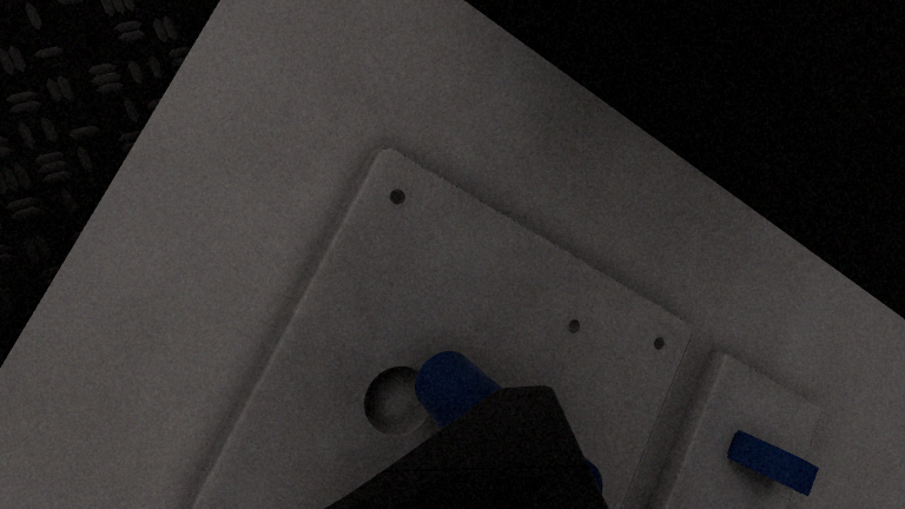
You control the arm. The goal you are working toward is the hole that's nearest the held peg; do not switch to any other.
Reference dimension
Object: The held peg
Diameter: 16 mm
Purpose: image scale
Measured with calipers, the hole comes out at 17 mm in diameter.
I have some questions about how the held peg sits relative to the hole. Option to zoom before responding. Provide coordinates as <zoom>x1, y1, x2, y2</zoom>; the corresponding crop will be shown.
<zoom>310, 279, 540, 509</zoom>
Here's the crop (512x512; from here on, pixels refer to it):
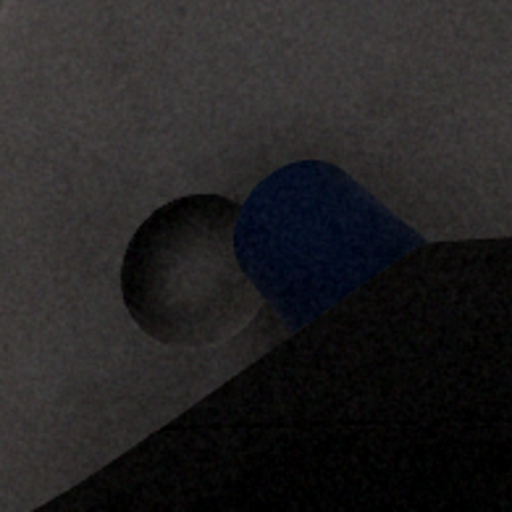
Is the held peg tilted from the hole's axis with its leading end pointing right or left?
left
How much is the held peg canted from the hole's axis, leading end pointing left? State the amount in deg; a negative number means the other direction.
+7
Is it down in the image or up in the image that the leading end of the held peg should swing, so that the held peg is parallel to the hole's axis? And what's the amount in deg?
11 degrees down
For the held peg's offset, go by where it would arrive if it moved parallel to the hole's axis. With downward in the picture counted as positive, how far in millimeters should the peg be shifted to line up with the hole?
+5.2 mm
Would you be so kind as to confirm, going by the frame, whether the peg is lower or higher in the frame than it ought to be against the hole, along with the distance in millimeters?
Higher, 5.2 mm
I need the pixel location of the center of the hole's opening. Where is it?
x=199, y=271
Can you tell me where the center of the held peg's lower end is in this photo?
x=298, y=225
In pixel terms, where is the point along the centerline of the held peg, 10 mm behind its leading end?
x=337, y=265
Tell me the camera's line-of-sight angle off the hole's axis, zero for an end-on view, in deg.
22
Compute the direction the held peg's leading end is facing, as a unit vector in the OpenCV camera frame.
[-0.43, -0.20, 0.88]
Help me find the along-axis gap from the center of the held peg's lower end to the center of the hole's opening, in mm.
3.5
